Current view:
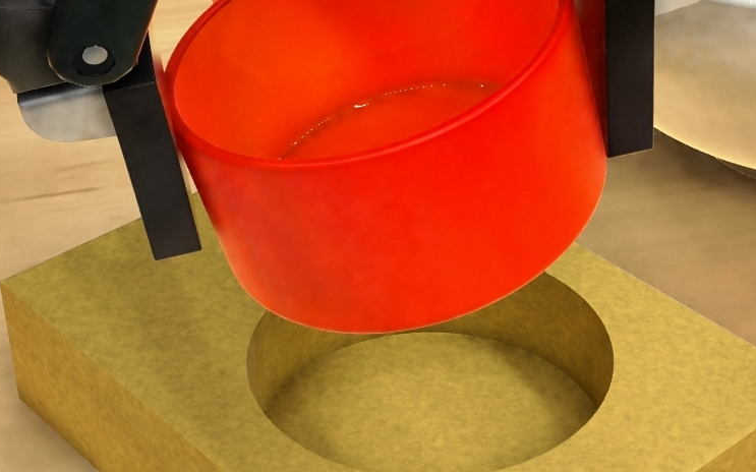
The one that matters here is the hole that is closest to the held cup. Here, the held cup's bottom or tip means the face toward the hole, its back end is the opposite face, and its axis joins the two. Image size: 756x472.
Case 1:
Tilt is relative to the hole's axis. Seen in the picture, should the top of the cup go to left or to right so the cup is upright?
right

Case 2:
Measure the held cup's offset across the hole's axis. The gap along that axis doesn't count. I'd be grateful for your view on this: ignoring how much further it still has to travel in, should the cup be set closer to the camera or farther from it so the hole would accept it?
farther

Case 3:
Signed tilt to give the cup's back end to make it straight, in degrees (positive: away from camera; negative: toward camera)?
+5°

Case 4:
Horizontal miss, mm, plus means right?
-1.7 mm

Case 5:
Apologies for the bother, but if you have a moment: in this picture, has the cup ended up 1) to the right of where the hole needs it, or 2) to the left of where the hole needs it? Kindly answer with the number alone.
2
